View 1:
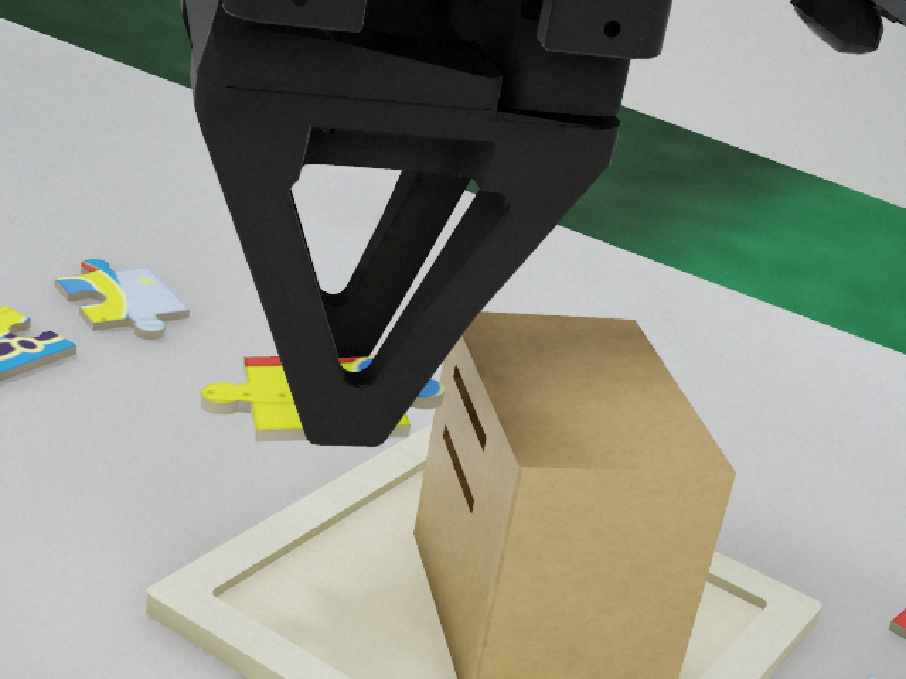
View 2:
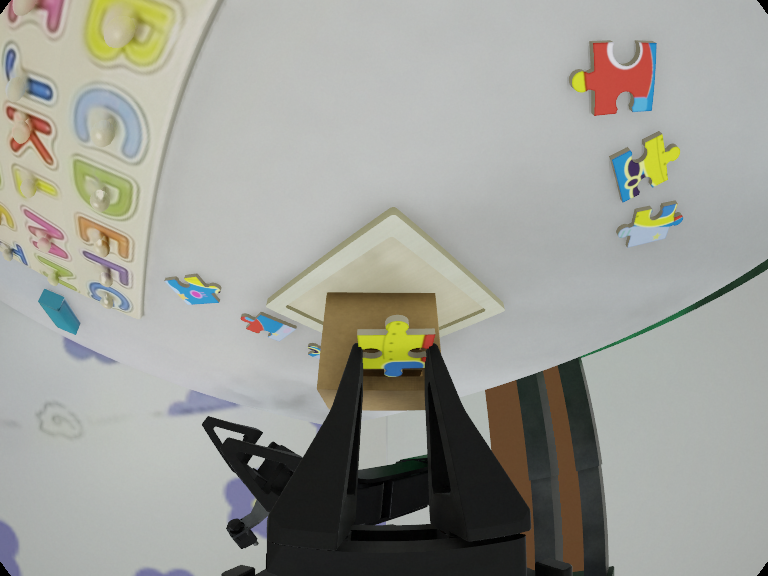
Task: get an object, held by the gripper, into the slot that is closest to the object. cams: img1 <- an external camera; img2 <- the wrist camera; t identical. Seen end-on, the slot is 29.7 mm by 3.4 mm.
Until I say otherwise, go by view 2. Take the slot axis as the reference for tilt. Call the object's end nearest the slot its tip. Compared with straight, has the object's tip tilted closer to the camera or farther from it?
Closer to the camera.

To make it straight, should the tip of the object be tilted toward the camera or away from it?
The tip should be tilted 4° away from the camera.

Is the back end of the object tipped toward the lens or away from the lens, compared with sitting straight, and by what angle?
Away from the lens, 4°

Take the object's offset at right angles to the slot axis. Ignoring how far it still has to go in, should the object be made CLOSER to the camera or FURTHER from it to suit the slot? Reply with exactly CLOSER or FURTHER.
FURTHER

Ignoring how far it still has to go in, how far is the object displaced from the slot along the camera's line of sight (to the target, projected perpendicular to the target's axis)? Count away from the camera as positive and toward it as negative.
-2.7 mm

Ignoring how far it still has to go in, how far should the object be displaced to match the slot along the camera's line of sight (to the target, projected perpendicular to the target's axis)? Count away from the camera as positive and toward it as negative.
+2.7 mm
